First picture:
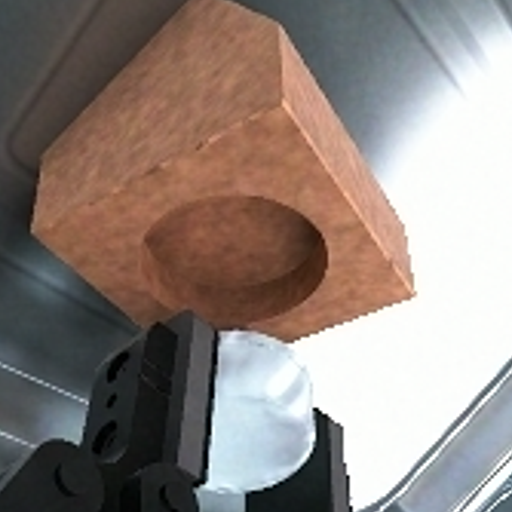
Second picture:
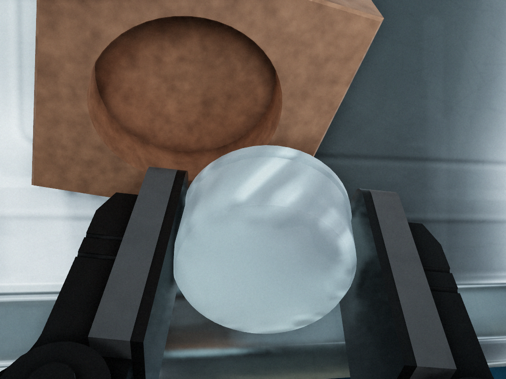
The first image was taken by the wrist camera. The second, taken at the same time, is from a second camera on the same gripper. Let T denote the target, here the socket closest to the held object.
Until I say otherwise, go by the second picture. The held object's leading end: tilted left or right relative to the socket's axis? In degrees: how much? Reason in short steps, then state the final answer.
Leading end at [266, 215]
10 mm back along its center line: [266, 249]
If it were straight, that would be at [272, 254]
The difference has a component of 5.8 px left
At about 5.57 px/mm, that's 5.8 / 5.57 = 1.0 mm
Its rear end leans asin(1.0 / 10) = 6° that way, so its leading end points right
So: right, 6°
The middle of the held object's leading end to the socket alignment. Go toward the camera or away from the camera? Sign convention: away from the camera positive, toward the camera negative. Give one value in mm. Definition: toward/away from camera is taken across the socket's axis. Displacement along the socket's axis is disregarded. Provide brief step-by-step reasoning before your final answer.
The second picture: leading end at [266, 215], socket at [187, 109]
The first picture: leading end at [233, 386], socket at [232, 265]
Let g be the gap along the axis, d the offset away from the second picture's camera, and s the offset to the right in the second picture
s ≈ 13.5 mm
In the second picture it looks 19.9 mm out along the axis: 0.55 g + 0.83 d - 0.11 s = 19.9
In the first picture it looks -0.1 mm across the axis (right is positive): -0.63 d + 0.77 s = -0.1
Solving: g = 13.7 mm, d = 16.7 mm
So: -16.7
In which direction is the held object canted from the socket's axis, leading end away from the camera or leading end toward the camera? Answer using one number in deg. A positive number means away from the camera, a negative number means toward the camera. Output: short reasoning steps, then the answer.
If it were straight, the held object would be seen about 46° from end-on
It's seen about 37° from end-on
Its rear end leans 46 - 37 = 9° toward the camera, so its leading end points away from the camera
So: 9
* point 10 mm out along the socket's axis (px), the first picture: [233, 306]
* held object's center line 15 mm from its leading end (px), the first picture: [235, 442]
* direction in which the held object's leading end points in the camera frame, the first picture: [0.00, -0.75, 0.66]
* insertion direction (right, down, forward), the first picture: [0.01, -0.86, 0.51]
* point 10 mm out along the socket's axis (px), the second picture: [186, 140]
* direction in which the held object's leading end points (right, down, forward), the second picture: [0.02, -0.56, 0.83]
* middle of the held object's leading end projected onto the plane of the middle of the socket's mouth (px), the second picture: [259, 169]
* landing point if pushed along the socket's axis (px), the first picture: [233, 333]
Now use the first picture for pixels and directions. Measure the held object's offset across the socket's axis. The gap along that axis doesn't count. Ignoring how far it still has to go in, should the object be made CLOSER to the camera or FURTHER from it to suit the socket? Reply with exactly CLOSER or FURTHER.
CLOSER
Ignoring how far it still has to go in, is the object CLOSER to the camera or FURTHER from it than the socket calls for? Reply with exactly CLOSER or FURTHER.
FURTHER
